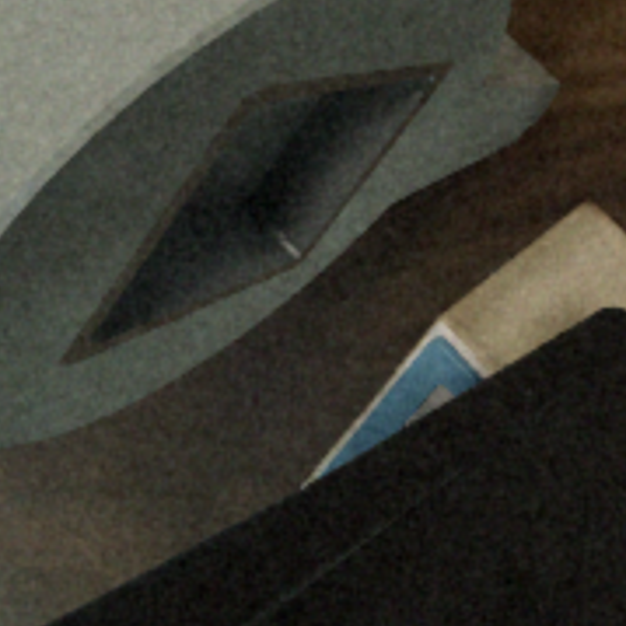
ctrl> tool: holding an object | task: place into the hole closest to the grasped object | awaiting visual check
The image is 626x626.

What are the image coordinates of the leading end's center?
(446, 340)

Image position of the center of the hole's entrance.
(280, 197)

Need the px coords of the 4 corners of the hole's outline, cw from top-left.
(245, 105), (438, 75), (303, 256), (83, 350)

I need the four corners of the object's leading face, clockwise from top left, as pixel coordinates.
(422, 327), (590, 194), (461, 348), (278, 510)

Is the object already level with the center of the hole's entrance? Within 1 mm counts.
No

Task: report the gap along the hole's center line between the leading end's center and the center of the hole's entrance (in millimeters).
22 mm

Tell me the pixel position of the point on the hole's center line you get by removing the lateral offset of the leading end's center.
(427, 356)

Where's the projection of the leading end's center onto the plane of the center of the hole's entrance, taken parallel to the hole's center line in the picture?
(302, 186)

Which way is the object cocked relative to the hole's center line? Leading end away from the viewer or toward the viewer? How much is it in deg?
Toward, 1°

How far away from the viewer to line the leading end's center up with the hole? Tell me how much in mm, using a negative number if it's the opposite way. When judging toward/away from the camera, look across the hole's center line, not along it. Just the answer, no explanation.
-2

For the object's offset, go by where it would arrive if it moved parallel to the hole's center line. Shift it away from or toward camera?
Toward

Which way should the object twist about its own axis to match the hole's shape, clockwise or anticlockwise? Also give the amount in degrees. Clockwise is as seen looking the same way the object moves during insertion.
Clockwise, 10°

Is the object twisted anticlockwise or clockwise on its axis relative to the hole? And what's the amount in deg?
Anticlockwise, 10°

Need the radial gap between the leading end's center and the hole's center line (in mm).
3 mm
